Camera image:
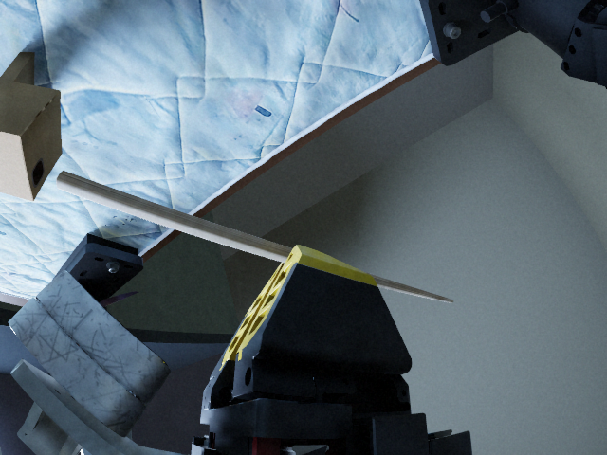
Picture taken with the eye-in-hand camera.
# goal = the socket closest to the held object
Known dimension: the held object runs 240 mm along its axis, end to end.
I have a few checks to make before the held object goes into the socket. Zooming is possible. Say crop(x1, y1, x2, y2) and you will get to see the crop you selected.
crop(0, 120, 120, 240)
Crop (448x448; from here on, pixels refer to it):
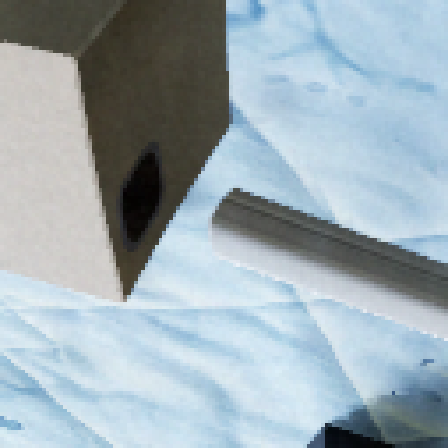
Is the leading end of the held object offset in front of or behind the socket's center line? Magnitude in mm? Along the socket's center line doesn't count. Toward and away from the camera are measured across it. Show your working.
Leading end at (220,220), socket at (141,197)
Gap along the axis ≈ 14.3 mm
Pushed straight in, it lands at (127,196)
Its miss has a component of 14.4 px toward the viewer
Scale that way ≈ 3.24 px/mm
Offset = 14.4 / 3.24 = 4.4 mm
=> 4.4 mm in front
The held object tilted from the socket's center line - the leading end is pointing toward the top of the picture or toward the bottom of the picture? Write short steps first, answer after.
Leading end at (220,220)
30 mm back along its center line: (430,295)
If it were straight, that would be at (439,274)
The difference has a component of 22.5 px toward the bottom of the picture
At about 8.71 px/mm, that's 22.5 / 8.71 = 2.6 mm
Its rear end leans asin(2.6 / 30) = 5° that way, so its leading end points toward the top of the picture
=> Up
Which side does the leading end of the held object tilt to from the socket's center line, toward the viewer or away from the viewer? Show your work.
If it were straight, the held object would be seen about 68° from end-on
It's seen about 65° from end-on
Its rear end leans 68 - 65 = 3° toward the viewer, so its leading end points away from the viewer
=> Away
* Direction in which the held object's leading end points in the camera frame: [-0.88, -0.30, -0.37]
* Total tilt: 6 degrees
